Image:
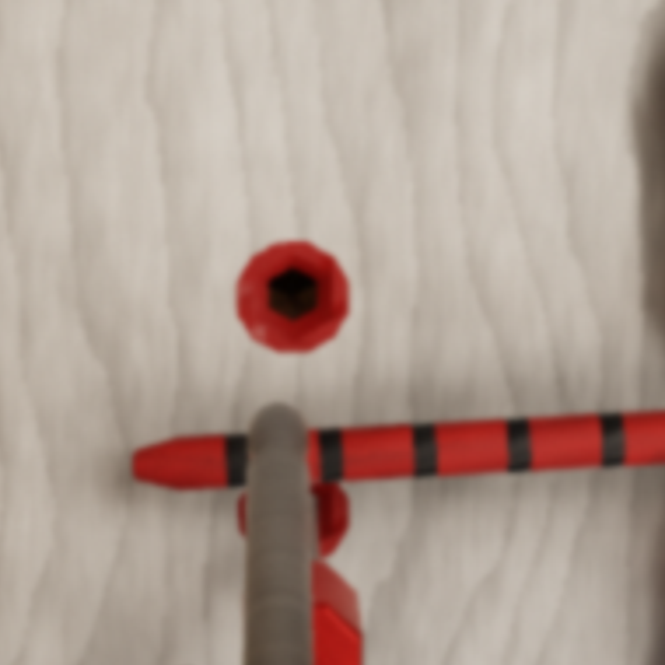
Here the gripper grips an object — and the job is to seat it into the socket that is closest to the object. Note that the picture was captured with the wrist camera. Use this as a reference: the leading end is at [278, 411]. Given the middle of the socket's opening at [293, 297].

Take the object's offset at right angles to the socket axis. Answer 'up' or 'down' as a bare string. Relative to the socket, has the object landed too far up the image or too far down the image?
up
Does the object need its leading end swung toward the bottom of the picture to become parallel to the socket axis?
Yes
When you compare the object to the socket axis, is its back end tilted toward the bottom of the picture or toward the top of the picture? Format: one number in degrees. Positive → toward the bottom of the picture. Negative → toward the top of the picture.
+13.9
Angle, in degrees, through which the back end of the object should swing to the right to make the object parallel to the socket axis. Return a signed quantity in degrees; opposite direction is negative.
+0.7
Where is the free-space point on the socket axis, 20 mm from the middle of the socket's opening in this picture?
[297, 349]
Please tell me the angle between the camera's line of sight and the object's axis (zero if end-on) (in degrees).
28.7 degrees
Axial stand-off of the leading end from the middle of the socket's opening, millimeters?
Hard to tell when looking along the axis: about 39 to 61 mm. A look from the side would help.
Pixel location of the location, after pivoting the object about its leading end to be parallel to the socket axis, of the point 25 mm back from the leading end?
[283, 522]
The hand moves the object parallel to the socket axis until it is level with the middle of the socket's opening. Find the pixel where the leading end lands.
[271, 264]
